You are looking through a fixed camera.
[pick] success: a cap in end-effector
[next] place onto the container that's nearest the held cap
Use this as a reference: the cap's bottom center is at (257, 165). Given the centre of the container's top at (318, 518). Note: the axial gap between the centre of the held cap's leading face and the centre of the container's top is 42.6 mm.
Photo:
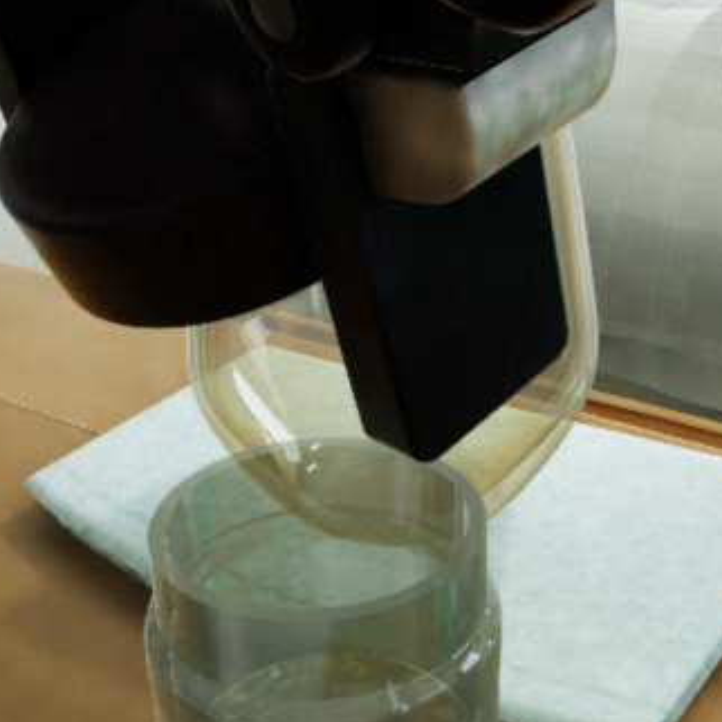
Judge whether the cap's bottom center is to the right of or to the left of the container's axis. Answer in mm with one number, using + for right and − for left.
-4
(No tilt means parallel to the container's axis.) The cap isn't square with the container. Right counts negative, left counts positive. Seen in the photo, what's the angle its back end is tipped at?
22°
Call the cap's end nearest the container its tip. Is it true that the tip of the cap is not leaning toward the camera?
Yes
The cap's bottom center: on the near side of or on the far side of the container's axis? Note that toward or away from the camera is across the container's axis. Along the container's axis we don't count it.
Near side
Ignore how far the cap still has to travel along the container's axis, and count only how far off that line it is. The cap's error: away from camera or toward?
Toward the camera.
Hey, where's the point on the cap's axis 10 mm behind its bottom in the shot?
(211, 83)
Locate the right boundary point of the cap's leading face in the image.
(469, 81)
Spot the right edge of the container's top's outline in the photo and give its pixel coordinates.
(486, 505)
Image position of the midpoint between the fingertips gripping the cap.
(309, 340)
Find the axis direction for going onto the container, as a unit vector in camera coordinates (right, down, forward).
[0.03, 0.91, 0.41]
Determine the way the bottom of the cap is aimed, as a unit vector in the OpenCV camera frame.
[0.36, 0.68, 0.64]
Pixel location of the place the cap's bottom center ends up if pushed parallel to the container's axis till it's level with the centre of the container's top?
(285, 535)
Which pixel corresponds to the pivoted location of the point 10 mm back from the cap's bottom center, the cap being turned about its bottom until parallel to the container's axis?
(250, 63)
